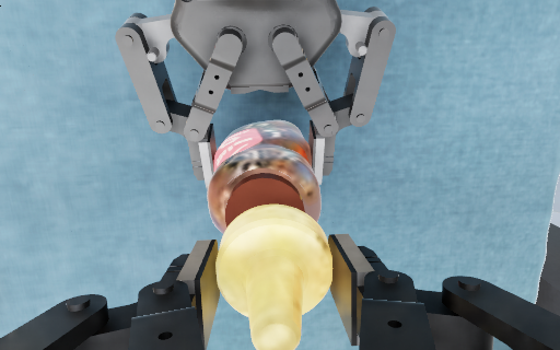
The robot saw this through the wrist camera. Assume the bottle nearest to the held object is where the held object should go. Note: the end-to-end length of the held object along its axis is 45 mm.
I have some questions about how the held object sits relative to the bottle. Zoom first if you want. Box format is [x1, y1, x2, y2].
[140, 80, 410, 350]
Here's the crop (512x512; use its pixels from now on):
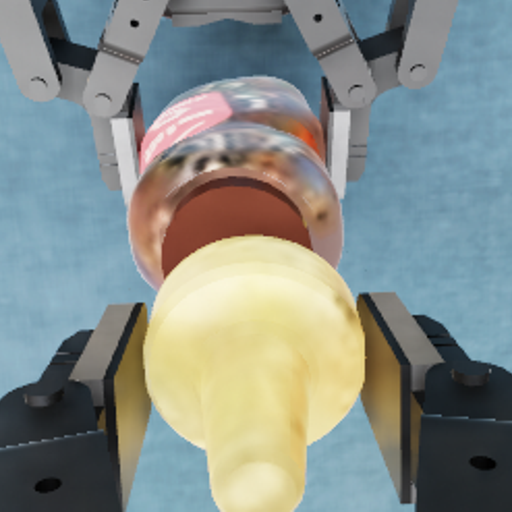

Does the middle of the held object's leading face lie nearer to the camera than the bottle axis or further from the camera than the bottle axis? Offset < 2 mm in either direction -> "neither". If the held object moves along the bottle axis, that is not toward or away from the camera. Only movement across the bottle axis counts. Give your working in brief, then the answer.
Leading end at (253, 330), bottle at (237, 259)
Gap along the axis ≈ 30.7 mm
Pushed straight on, it lands at (249, 271)
Its miss has a component of 12.0 px further from the camera
Scale that way ≈ 3.87 px/mm
Offset = 12.0 / 3.87 = 3.1 mm
So: Further

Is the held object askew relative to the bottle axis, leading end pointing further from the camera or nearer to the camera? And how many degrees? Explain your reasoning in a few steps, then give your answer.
Leading end at (253, 330)
30 mm back along its center line: (257, 419)
If it were straight, that would be at (260, 416)
The difference has a component of 3.7 px further from the camera
At about 5.37 px/mm, that's 3.7 / 5.37 = 0.7 mm
Its rear end leans asin(0.7 / 30) = 1° that way, so its leading end points nearer to the camera
So: Nearer, 1 deg
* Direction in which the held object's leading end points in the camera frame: [-0.03, -0.29, 0.96]
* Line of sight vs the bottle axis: 22 deg
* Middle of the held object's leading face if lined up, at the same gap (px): (239, 317)
